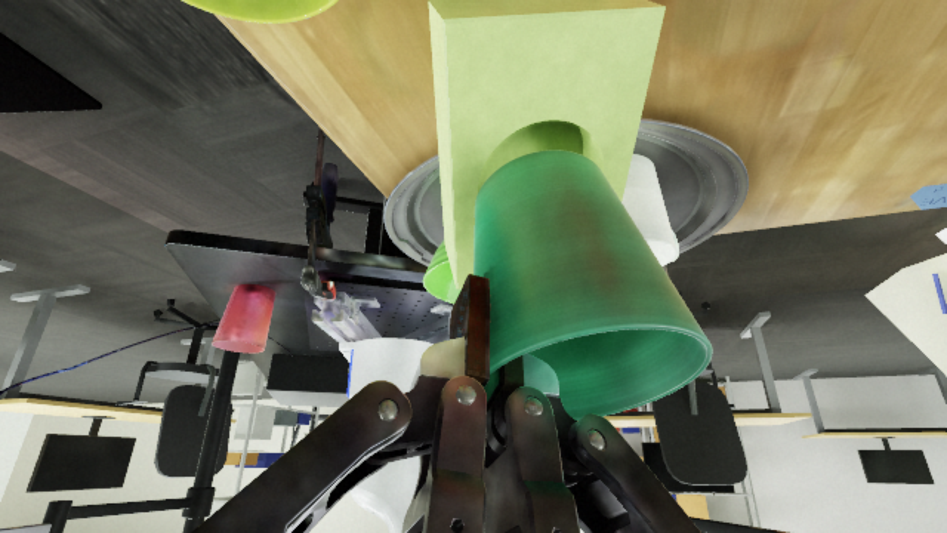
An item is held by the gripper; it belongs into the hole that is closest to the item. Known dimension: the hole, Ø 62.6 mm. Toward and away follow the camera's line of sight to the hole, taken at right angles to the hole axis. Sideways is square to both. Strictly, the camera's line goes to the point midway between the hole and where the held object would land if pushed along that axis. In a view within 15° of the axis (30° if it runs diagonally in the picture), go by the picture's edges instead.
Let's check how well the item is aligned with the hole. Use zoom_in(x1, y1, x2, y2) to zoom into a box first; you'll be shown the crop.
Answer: zoom_in(310, 0, 750, 440)
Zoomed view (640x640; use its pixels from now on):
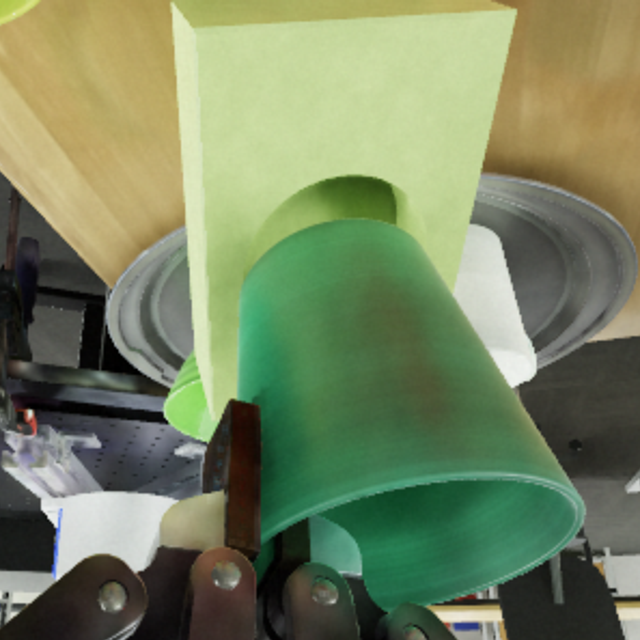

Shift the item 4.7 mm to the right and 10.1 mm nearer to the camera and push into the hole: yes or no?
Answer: No. That move goes the wrong way. Tilt the item's tail end 12 degrees to the right and 9 degrees nearer to the camera, pivoting on its leading end. Shift the item 4.7 mm to the right and 10.1 mm further from the camera. Then slide it straight in.
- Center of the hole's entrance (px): [336, 268]
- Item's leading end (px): [332, 291]
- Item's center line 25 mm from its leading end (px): [350, 356]
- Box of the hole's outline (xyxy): [243, 175, 427, 346]
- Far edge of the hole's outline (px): [375, 329]
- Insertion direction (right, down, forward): [-0.20, -0.62, 0.76]
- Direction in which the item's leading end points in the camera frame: [-0.11, -0.80, 0.59]
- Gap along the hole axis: 22.8 mm
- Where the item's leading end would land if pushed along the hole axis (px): [310, 255]
